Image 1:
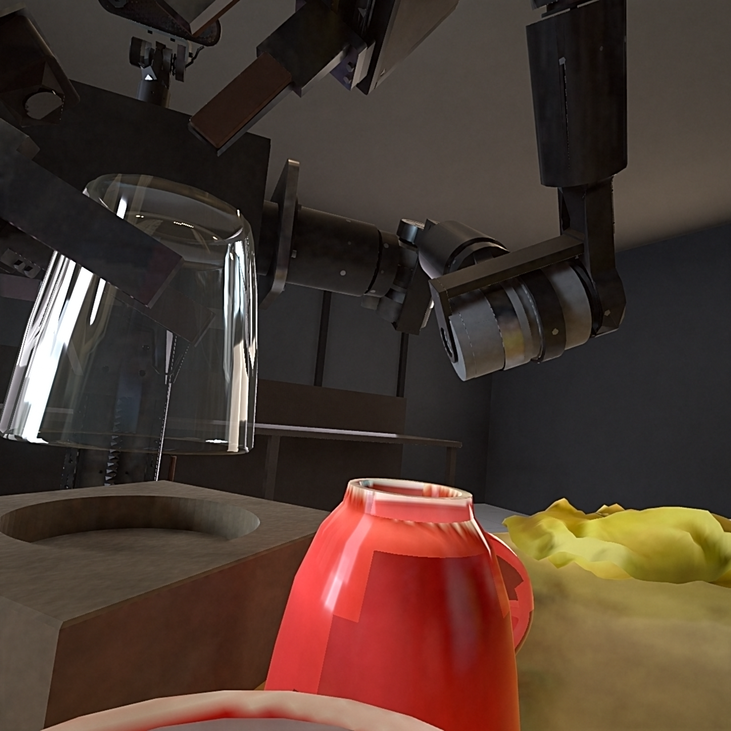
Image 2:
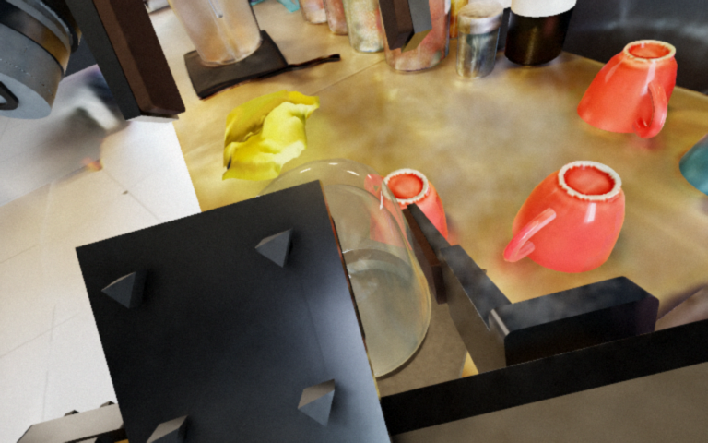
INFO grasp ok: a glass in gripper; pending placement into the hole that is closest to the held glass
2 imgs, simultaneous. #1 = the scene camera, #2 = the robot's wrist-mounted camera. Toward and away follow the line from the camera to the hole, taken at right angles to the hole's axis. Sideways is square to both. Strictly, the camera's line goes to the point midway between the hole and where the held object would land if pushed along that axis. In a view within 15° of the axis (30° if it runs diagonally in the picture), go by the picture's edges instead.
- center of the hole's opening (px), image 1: [141, 516]
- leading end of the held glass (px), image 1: [137, 442]
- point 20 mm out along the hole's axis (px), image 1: [150, 454]
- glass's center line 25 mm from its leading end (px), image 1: [149, 367]
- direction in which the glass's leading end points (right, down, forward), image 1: [-0.10, 0.99, -0.13]
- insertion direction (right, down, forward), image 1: [-0.09, 0.99, -0.12]
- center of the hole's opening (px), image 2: [365, 314]
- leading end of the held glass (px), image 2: [360, 304]
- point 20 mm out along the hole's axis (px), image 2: [359, 300]
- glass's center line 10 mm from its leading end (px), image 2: [356, 296]
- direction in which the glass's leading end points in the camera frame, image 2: [0.21, 0.61, 0.76]
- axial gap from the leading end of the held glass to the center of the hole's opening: 23.6 mm
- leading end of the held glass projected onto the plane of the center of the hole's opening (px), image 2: [367, 321]
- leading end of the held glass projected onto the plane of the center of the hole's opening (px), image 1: [126, 516]

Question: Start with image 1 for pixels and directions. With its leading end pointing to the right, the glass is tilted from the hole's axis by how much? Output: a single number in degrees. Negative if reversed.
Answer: -1

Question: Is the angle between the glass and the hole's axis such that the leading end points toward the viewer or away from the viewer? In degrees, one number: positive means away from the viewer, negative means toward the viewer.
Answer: -1
